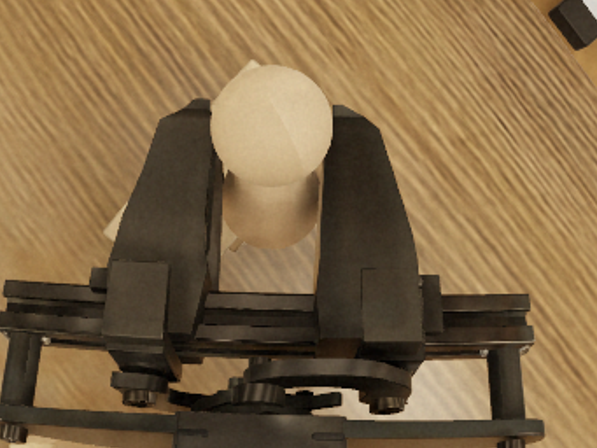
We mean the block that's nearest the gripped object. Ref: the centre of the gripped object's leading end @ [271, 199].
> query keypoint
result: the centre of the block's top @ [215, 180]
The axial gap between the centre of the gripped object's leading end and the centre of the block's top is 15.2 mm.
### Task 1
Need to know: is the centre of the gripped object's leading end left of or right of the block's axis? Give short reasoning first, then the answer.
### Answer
Leading end at [271, 199], block at [215, 180]
Gap along the axis ≈ 15.2 mm
Pushed straight on, it lands at [271, 198]
Its miss has a component of 55.2 px right
Scale that way ≈ 3.86 px/mm
Offset = 55.2 / 3.86 = 14.3 mm
=> Right
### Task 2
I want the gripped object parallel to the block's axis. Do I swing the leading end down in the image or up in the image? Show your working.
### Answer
Leading end at [271, 199]
50 mm back along its center line: [271, 126]
If it were straight, that would be at [273, 204]
The difference has a component of 78.6 px up in the image
At about 6.0 px/mm, that's 78.6 / 6.0 = 13.1 mm
Its back end leans asin(13.1 / 50) = 15° that way, so its leading end points down in the image
=> Up
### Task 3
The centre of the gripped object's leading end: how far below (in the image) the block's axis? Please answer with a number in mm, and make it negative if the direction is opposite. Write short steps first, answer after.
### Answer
Leading end at [271, 199], block at [215, 180]
Gap along the axis ≈ 15.2 mm
Pushed straight on, it lands at [271, 198]
Its miss has a component of 17.9 px down in the image
Scale that way ≈ 3.86 px/mm
Offset = 17.9 / 3.86 = 4.6 mm
=> +4.6
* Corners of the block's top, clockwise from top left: [251, 57], [333, 127], [181, 303], [100, 231]
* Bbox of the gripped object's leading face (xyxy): [220, 150, 322, 249]
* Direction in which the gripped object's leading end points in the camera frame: [-0.02, 0.30, 0.95]
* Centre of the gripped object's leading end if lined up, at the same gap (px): [211, 179]
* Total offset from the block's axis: 15.0 mm
